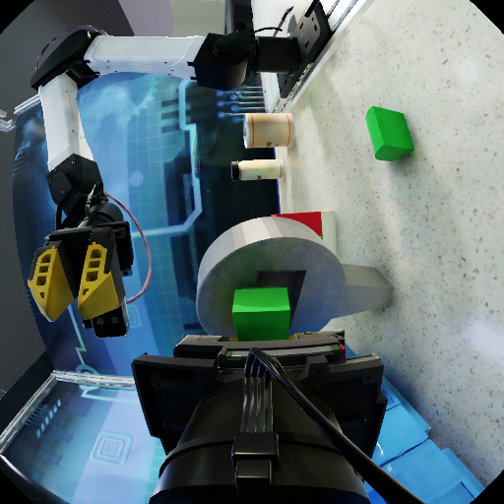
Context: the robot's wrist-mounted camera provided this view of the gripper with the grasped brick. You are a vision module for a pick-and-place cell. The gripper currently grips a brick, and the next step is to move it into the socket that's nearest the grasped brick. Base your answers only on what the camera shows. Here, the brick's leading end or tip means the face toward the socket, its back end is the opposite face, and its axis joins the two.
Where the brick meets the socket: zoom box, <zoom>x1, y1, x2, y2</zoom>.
<zoom>210, 230, 360, 380</zoom>
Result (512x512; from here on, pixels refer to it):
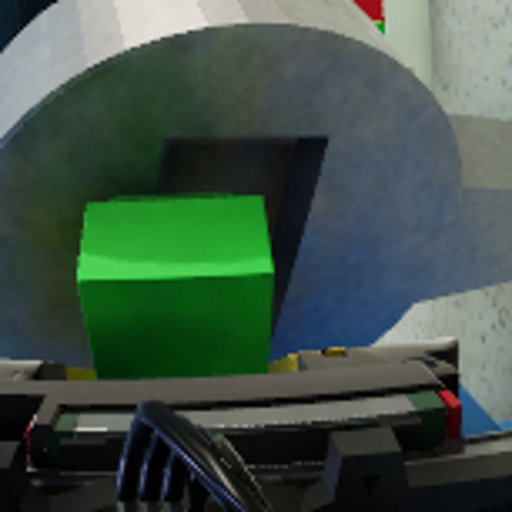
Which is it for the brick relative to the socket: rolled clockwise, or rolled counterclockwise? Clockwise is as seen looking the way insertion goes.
Counterclockwise
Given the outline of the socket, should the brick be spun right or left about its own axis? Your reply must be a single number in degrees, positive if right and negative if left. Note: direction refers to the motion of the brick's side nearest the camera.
10
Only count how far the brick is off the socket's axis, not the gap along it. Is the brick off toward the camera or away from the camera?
away from the camera
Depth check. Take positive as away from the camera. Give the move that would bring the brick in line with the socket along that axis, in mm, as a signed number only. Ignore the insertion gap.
-3
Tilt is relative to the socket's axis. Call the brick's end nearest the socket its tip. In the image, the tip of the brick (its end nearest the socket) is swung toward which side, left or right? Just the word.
right
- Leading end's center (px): (181, 298)
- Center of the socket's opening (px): (223, 265)
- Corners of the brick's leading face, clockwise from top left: (103, 195), (246, 189), (243, 377), (130, 381)
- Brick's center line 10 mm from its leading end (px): (182, 335)
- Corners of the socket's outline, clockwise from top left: (163, 137), (329, 136), (266, 358), (133, 367)
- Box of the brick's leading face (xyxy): [103, 189, 246, 381]
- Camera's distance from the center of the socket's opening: 16.5 cm
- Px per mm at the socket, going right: 4.8
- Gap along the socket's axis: 3 mm
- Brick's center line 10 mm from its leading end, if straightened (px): (190, 334)
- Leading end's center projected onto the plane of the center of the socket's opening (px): (179, 288)
